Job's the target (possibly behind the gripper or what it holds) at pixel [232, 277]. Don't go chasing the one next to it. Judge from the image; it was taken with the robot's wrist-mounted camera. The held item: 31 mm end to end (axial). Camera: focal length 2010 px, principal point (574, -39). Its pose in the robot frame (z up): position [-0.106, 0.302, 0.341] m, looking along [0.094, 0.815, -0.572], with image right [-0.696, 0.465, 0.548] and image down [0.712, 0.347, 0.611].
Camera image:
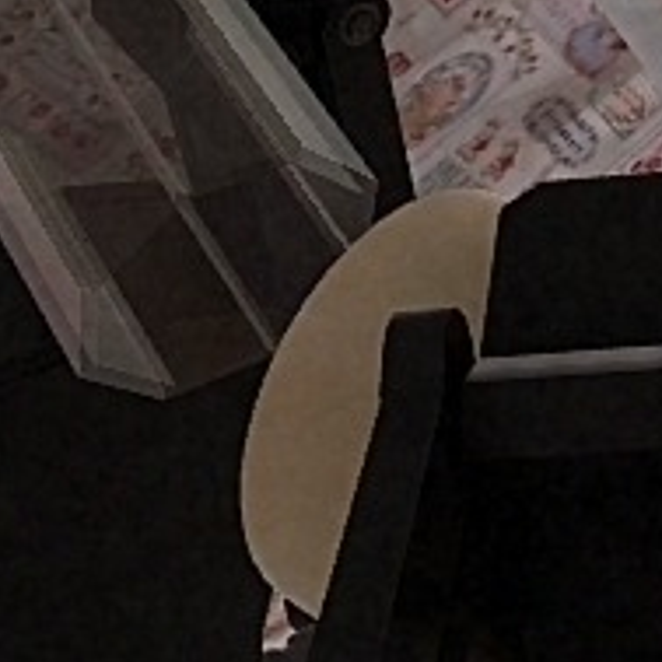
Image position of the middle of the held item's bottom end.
(407, 398)

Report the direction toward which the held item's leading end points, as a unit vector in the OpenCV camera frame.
[-0.77, -0.27, 0.58]

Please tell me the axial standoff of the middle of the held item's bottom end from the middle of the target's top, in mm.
15 mm

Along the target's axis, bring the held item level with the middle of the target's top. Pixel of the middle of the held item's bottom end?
(301, 242)

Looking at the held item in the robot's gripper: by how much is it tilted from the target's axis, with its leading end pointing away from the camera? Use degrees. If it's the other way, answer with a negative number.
10

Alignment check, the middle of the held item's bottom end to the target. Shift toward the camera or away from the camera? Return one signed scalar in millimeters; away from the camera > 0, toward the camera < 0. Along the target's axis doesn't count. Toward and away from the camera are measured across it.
-1

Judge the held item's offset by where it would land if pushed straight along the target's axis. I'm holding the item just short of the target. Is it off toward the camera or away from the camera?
It's off away from the camera.

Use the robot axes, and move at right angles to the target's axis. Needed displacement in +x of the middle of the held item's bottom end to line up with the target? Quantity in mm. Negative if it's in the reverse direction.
5

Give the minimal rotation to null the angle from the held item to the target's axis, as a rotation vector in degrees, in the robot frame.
[-1, 24, 0]

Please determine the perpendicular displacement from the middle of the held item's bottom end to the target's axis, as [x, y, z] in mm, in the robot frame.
[4.6, -3.1, 0.0]

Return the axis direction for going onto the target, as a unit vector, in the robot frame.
[0.00, 0.00, -1.00]

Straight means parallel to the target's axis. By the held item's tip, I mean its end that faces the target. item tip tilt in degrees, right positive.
-21

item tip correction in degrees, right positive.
21

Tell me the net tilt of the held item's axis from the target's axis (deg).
24°

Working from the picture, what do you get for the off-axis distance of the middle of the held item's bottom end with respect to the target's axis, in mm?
6 mm
